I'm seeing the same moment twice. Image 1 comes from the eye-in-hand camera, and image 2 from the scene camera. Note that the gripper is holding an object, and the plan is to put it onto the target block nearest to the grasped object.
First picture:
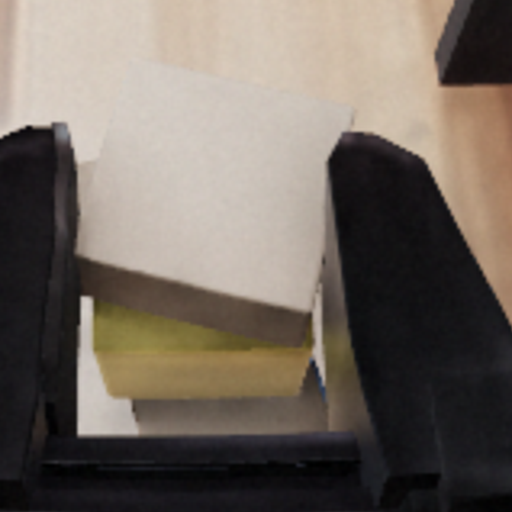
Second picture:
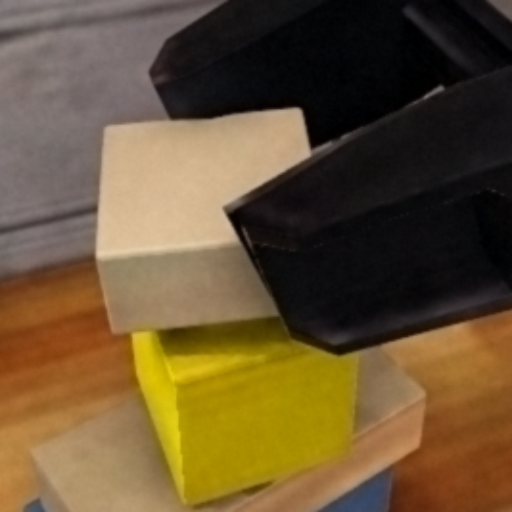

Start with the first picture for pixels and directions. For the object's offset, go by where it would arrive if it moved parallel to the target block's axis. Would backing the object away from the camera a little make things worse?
Yes
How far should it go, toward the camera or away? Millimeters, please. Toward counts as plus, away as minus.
+2 mm
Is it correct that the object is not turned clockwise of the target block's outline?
No
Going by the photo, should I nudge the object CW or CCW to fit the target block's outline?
Nudge it 15° CCW.
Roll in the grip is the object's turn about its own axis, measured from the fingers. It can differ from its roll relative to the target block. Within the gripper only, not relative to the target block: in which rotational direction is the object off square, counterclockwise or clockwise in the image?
Clockwise
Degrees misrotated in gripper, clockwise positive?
+14°
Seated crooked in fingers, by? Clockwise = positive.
+14°
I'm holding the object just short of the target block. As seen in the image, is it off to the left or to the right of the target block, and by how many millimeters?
To the right, 2 mm
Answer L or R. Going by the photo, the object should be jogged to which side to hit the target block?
L
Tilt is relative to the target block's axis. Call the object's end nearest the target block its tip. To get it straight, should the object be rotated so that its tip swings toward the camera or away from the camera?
Away from the camera
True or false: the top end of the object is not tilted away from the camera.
False
